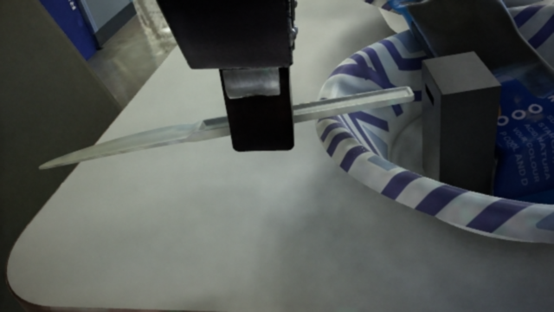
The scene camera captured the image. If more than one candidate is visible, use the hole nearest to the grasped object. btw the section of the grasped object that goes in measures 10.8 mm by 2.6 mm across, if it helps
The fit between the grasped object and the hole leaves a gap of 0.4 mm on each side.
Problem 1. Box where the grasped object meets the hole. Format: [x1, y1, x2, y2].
[290, 0, 470, 180]
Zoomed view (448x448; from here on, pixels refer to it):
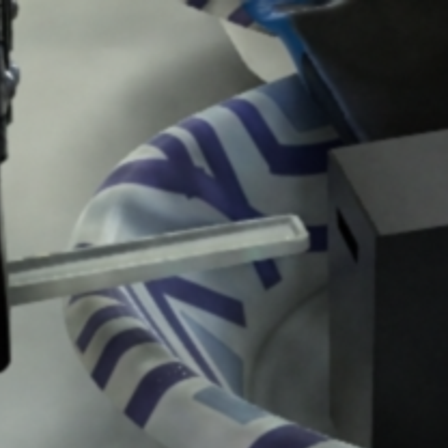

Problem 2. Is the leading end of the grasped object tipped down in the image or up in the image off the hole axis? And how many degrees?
Up, 1.4°

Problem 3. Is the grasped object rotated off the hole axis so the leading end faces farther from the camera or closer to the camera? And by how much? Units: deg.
Closer, 1.5°

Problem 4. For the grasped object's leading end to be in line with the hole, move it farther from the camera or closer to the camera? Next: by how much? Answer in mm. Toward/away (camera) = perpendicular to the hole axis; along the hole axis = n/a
Farther, 1 mm

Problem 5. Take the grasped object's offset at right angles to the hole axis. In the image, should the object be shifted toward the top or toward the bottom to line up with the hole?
Toward the bottom

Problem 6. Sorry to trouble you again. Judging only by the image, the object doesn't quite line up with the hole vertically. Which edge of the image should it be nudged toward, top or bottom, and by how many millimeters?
Bottom, 1 mm

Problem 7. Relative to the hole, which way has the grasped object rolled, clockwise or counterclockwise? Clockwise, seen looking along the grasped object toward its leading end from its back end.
Counterclockwise

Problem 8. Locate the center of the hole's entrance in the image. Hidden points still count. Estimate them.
[347, 235]

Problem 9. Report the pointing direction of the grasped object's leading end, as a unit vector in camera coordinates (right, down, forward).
[0.97, -0.17, -0.15]

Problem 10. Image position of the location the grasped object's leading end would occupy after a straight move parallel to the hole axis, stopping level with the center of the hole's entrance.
[346, 224]

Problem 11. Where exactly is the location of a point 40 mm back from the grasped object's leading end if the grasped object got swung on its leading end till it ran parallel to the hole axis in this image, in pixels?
[20, 277]
